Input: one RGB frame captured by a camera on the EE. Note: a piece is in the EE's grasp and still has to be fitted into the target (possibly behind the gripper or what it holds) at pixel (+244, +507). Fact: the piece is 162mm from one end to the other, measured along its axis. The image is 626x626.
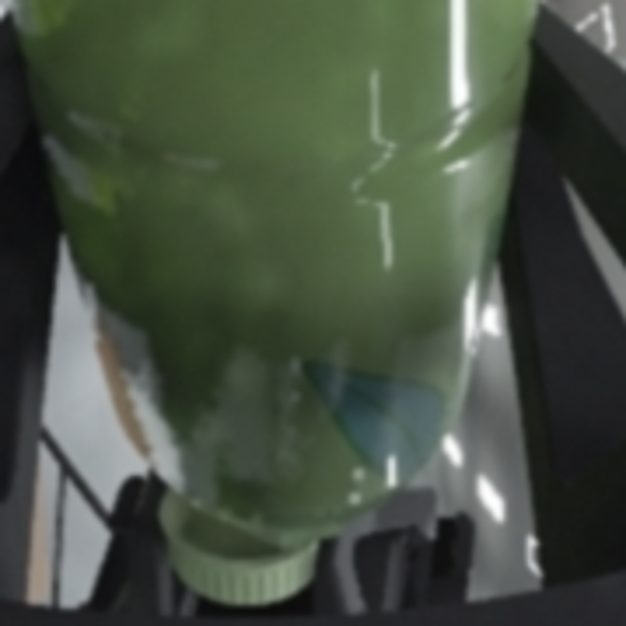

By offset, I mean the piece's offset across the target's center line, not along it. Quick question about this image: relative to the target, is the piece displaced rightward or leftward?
It's displaced rightward.
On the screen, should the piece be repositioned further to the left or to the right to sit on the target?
It should be repositioned further to the left.
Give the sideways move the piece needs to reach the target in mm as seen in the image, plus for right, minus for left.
-9.1 mm
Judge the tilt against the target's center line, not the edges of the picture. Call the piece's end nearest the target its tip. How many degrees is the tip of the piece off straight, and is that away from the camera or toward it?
14.9°, away from the camera
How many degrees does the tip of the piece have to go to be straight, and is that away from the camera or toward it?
14.9°, toward the camera
